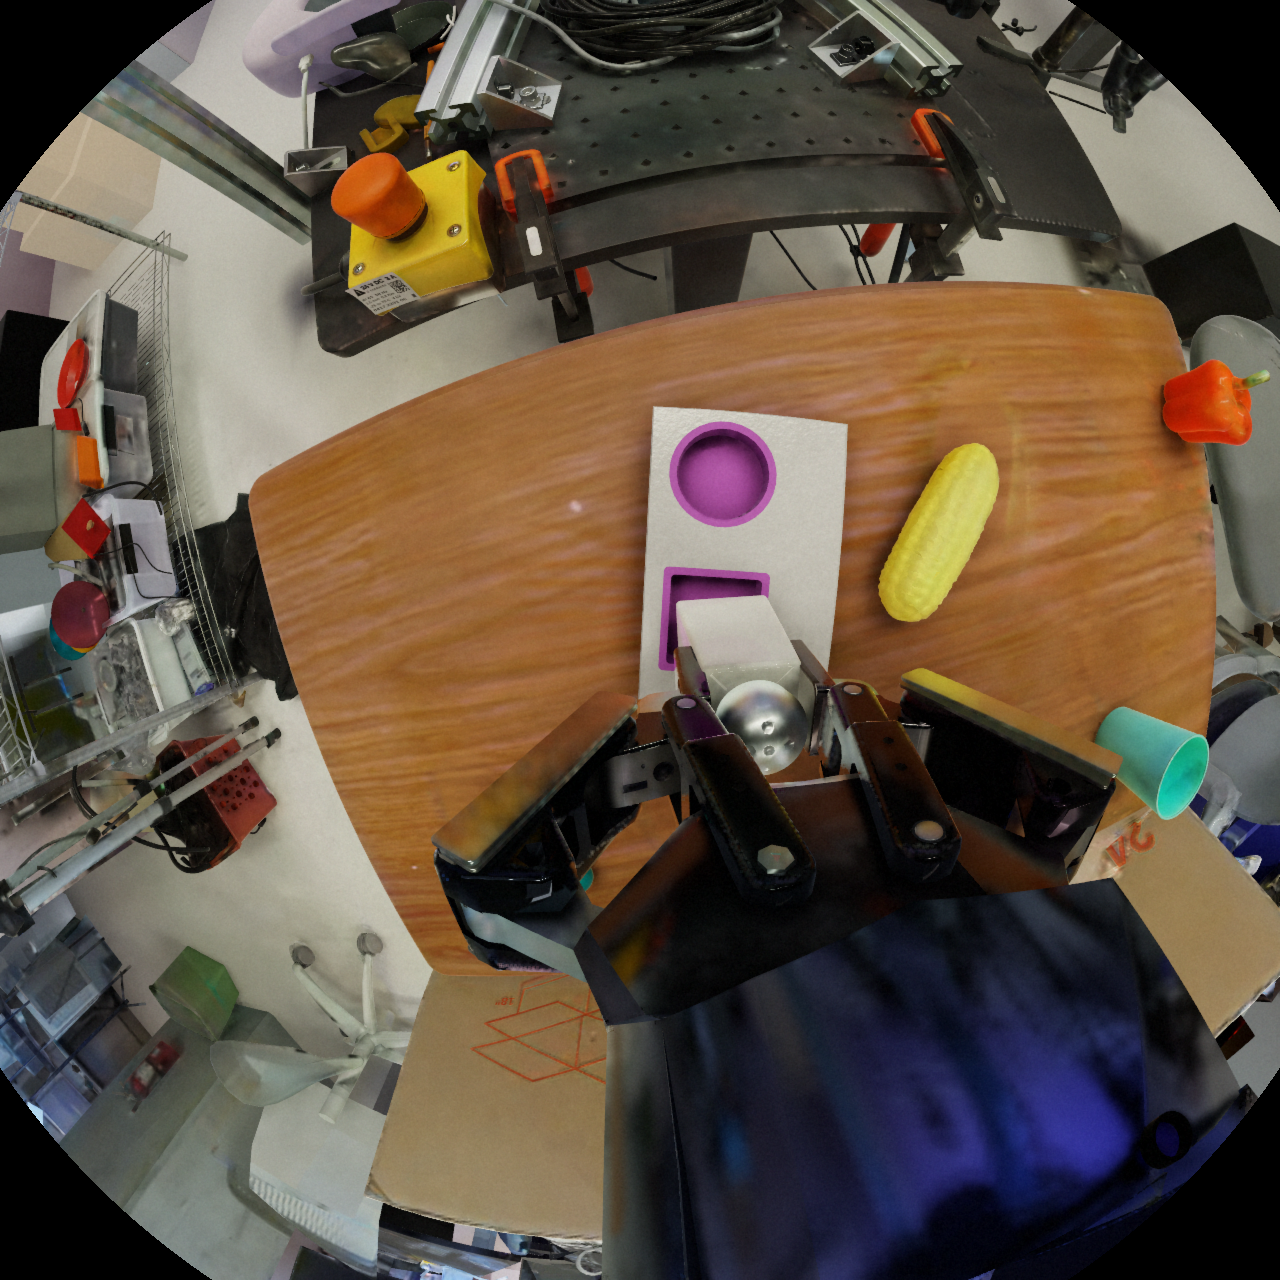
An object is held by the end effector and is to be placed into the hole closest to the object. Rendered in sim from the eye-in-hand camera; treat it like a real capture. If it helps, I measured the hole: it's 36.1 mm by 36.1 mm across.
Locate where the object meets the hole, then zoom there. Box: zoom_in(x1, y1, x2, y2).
zoom_in(550, 560, 840, 850)
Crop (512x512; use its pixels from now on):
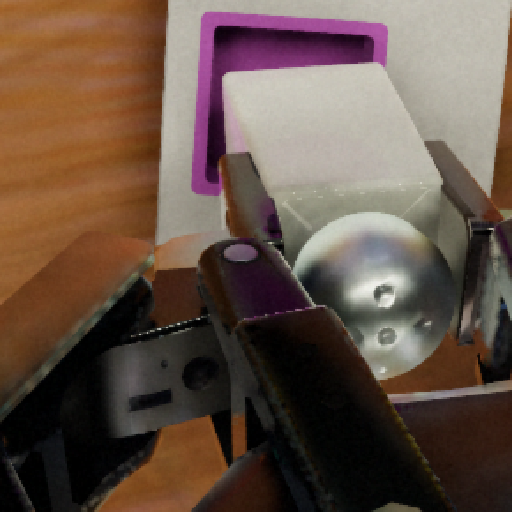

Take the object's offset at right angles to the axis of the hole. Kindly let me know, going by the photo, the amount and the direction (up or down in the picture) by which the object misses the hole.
Down, 5.7 mm

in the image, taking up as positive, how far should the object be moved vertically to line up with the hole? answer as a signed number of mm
+5.7 mm

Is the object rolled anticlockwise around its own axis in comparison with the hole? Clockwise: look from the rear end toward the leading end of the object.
yes

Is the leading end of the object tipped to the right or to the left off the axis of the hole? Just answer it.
left

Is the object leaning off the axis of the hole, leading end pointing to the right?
no

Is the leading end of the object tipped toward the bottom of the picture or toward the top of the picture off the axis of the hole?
up

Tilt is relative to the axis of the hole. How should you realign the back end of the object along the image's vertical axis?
Tilt it up

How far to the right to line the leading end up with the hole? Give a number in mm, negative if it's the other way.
-3.1

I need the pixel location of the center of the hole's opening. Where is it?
[289, 110]

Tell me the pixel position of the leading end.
[304, 142]

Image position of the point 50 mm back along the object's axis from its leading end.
[349, 246]

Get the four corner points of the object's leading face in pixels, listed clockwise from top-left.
[221, 71], [382, 60], [380, 207], [229, 219]

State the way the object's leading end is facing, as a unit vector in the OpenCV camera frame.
[-0.01, -0.36, 0.93]

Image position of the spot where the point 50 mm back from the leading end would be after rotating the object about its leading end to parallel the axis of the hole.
[328, 205]

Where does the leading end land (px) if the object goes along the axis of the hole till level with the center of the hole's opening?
[301, 134]
